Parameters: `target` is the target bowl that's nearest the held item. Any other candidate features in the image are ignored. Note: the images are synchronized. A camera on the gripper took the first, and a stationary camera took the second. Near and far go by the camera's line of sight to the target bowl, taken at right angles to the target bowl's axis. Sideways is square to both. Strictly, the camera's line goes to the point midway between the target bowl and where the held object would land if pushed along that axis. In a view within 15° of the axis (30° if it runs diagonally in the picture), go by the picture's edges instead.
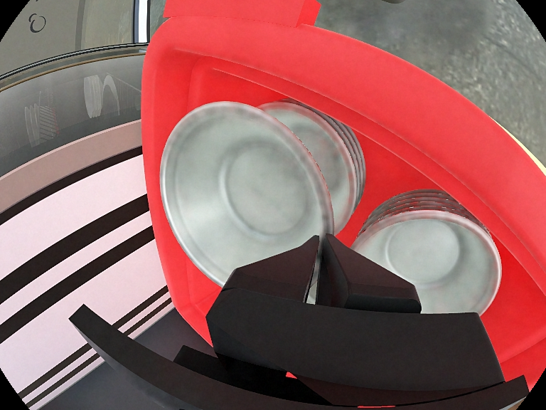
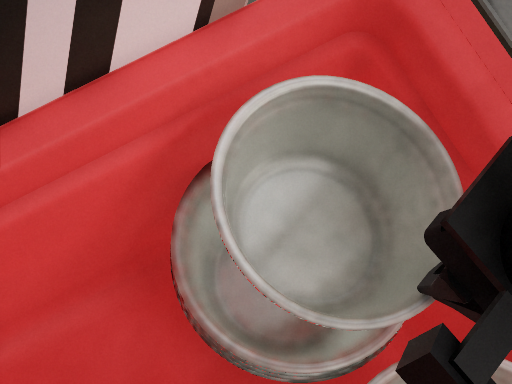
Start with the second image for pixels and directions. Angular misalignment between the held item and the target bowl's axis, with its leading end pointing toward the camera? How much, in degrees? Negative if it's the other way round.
5
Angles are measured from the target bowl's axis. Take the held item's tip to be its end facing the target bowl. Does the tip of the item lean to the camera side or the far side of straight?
It leans to the camera side, by 5°.
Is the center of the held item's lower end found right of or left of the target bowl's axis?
Right
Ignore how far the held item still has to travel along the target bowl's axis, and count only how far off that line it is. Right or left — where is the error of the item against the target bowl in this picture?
Right
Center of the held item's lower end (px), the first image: (264, 191)
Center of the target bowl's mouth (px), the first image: (280, 181)
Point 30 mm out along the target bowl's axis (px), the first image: (261, 193)
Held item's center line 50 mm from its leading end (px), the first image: (227, 213)
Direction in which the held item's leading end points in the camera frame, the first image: [0.47, -0.35, 0.81]
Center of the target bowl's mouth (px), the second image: (297, 250)
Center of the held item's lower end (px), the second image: (307, 234)
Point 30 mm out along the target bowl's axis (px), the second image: (306, 232)
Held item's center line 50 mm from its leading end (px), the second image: (338, 202)
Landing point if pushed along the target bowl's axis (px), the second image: (299, 251)
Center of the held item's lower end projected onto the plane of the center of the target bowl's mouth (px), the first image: (281, 181)
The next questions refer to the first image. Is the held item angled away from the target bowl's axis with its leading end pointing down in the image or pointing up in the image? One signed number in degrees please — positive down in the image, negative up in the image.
1
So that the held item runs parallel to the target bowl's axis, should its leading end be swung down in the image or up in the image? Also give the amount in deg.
Up, 1°
